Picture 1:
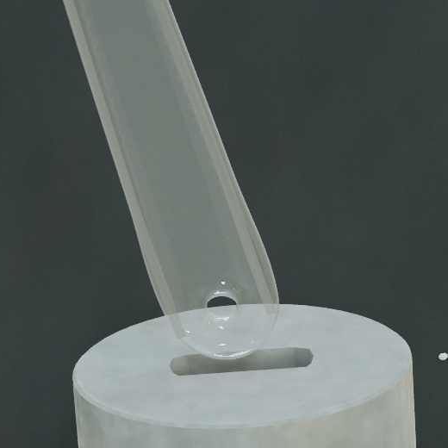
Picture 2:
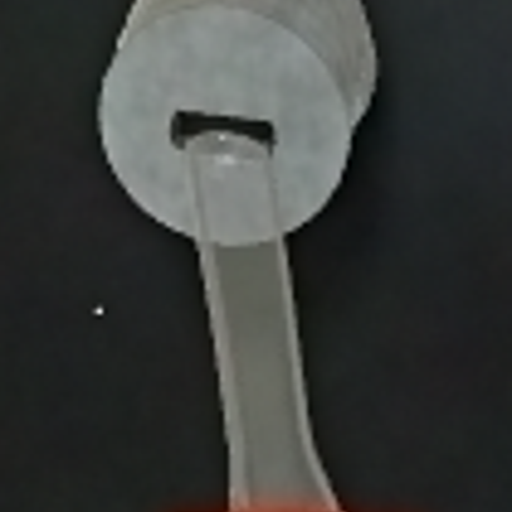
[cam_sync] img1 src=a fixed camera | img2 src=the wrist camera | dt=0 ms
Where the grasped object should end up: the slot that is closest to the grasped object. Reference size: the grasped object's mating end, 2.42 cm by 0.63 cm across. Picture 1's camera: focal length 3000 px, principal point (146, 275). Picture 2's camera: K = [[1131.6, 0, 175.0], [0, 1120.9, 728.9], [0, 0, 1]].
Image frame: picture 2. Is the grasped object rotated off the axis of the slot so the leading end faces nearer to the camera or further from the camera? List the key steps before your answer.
Leading end at (221, 139)
50 mm back along its center line: (237, 224)
If it were straight, that would be at (187, 257)
The difference has a component of 40.3 px nearer to the camera
At about 3.42 px/mm, that's 40.3 / 3.42 = 11.8 mm
Its tail end leans asin(11.8 / 50) = 14° that way, so its leading end points further from the camera
Answer: Further
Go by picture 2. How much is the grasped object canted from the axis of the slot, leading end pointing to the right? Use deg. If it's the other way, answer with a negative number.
-11
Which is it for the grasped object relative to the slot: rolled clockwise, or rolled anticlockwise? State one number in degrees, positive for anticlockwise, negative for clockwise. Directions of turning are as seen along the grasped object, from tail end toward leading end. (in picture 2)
-3
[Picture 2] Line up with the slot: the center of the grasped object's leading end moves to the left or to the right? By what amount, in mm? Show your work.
Leading end at (221, 139), slot at (222, 136)
Gap along the axis ≈ 1.5 mm
Pushed straight in, it lands at (222, 136)
Its miss has a component of 0.4 px to the right
Scale that way ≈ 3.67 px/mm
Offset = 0.4 / 3.67 = 0.1 mm
Answer: 0.1 mm left
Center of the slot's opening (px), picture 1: (241, 361)
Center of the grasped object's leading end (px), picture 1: (240, 354)
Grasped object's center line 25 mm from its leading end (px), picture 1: (204, 253)
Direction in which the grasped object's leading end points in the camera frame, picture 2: [-0.05, -0.76, 0.65]
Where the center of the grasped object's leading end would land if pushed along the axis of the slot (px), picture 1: (240, 361)
